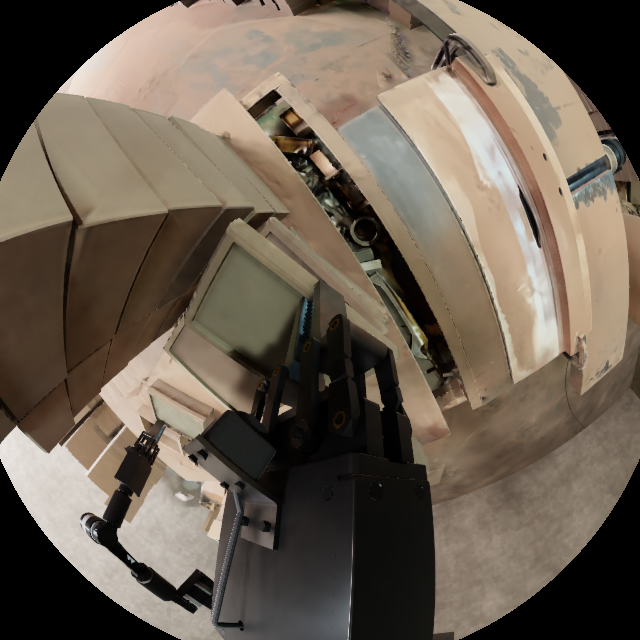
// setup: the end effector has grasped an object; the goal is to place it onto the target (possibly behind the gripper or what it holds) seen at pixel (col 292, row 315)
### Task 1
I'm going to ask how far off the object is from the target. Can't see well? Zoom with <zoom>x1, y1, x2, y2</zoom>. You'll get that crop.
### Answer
<zoom>110, 170, 430, 490</zoom>
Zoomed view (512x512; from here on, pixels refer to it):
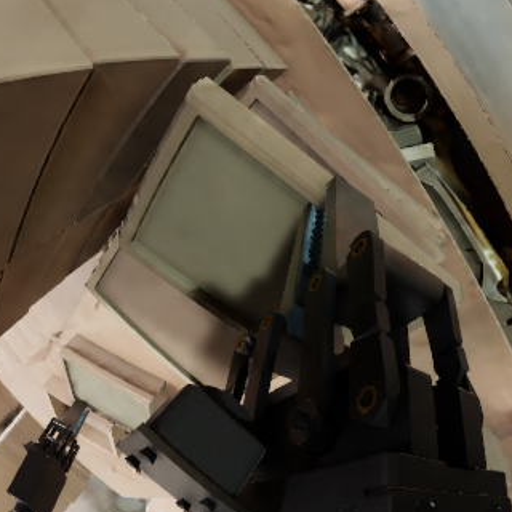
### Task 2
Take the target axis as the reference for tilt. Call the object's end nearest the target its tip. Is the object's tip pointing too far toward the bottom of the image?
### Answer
No
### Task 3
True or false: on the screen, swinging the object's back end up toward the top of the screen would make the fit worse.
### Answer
False
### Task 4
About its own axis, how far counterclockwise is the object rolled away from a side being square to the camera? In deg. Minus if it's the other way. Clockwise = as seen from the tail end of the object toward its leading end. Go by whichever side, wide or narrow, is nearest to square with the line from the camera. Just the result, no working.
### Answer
-16
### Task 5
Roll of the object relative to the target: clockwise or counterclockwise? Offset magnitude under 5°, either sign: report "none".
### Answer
none
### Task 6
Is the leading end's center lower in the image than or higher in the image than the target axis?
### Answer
higher
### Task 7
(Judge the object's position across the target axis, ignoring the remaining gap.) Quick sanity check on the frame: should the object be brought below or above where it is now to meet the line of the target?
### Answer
Below
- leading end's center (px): x=276, y=258
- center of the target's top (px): x=291, y=232
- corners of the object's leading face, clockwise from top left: x=205, y=75, x=463, y=286, x=325, y=368, x=124, y=231
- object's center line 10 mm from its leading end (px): x=271, y=269
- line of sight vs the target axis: 29°
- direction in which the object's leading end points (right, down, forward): [0.17, -0.60, 0.79]
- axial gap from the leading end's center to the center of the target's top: 46.2 mm
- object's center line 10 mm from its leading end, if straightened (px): x=271, y=266
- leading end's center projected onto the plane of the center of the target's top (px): x=296, y=227
